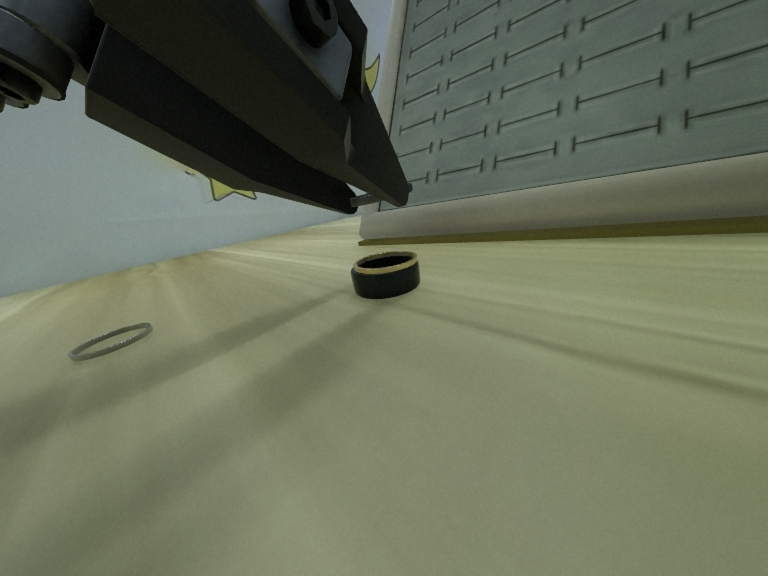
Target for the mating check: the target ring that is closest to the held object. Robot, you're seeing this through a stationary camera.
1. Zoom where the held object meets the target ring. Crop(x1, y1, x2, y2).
crop(330, 160, 440, 270)
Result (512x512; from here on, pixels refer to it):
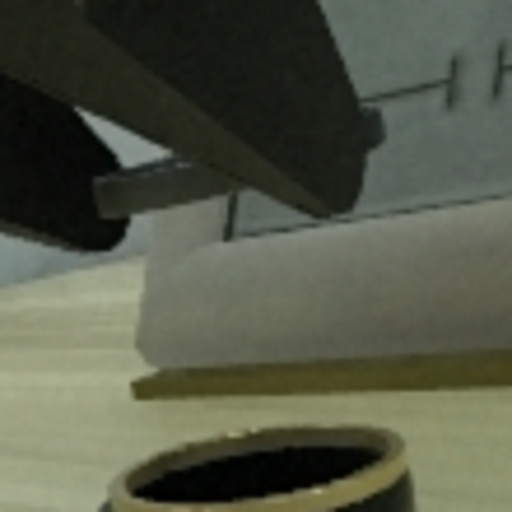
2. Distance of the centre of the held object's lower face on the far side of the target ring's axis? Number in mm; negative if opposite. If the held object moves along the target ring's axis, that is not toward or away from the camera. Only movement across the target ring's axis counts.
7.4
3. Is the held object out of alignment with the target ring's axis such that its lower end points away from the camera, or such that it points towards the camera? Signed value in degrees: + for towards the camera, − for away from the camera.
-4
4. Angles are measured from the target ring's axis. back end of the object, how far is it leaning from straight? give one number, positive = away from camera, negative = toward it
-4°
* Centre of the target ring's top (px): (255, 458)
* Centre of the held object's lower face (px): (242, 179)
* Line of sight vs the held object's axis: 86 deg
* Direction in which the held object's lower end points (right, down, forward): [0.24, 0.88, 0.41]
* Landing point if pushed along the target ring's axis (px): (282, 431)
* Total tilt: 6 deg
